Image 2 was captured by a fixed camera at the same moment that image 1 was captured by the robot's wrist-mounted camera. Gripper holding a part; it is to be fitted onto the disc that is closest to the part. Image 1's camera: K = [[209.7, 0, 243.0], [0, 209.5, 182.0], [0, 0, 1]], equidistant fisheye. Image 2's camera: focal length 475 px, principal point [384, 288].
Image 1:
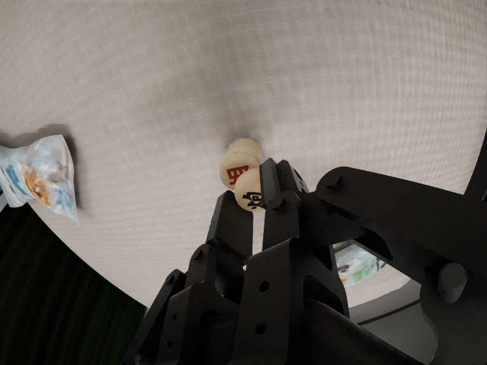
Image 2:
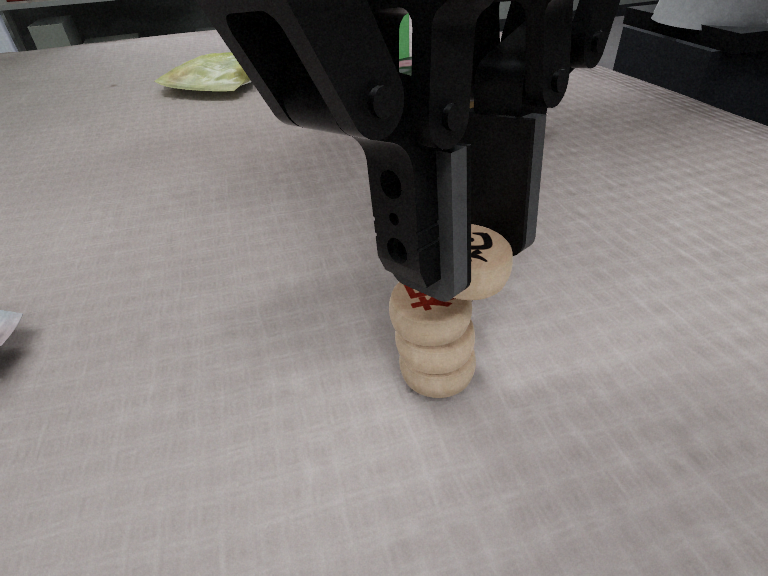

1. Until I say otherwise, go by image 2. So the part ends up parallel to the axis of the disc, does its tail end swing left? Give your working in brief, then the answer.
Leading end at [463, 275]
10 mm back along its center line: [468, 246]
If it were straight, that would be at [466, 246]
The difference has a component of 2.8 px right
At about 3.77 px/mm, that's 2.8 / 3.77 = 0.7 mm
Its tail end leans asin(0.7 / 10) = 4° that way, so its leading end points left
=> Yes
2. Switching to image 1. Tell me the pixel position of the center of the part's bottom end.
[255, 184]
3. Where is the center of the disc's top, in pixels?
[239, 177]
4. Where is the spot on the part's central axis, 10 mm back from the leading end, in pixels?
[258, 196]
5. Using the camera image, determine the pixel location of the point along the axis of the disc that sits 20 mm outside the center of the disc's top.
[239, 200]
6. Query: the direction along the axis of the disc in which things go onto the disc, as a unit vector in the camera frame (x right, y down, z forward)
[0.00, -0.61, 0.79]
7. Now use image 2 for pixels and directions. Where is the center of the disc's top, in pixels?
[430, 293]
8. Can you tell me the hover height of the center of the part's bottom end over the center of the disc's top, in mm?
6.3 mm
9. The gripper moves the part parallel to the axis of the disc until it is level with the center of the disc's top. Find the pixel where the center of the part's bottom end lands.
[462, 293]
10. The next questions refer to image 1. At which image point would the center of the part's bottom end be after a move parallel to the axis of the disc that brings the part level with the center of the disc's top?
[255, 177]
